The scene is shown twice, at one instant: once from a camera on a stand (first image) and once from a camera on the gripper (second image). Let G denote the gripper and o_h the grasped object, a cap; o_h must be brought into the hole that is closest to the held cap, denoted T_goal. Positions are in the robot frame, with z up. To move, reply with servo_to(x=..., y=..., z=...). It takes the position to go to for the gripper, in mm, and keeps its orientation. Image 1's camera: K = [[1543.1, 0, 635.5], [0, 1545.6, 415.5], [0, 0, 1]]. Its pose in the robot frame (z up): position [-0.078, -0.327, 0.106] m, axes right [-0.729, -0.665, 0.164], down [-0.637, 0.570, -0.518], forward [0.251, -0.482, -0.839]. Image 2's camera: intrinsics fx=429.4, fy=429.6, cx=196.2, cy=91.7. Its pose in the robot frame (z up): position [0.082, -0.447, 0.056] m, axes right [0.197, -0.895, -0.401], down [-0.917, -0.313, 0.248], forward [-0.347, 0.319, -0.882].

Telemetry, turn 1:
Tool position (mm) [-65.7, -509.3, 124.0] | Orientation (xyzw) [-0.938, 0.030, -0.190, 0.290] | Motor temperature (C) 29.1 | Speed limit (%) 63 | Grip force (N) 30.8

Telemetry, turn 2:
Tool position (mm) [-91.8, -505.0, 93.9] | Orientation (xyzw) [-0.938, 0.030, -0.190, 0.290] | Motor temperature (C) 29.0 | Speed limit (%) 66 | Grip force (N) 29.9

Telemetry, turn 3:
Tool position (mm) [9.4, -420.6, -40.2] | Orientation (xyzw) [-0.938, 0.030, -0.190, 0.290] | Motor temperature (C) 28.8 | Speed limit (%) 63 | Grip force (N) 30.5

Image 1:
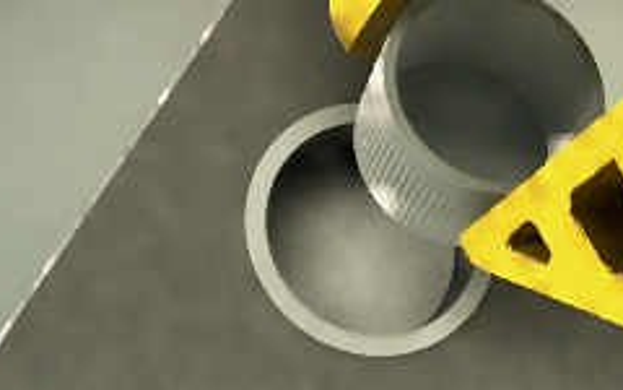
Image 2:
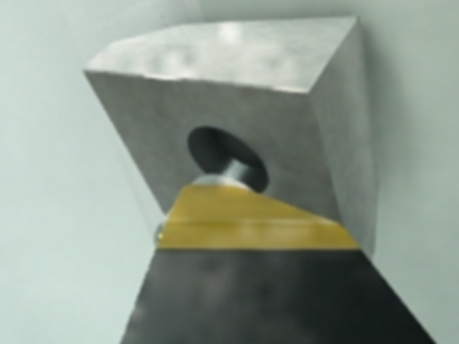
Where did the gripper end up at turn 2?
[-91.8, -505.0, 93.9]
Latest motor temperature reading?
28.8 C
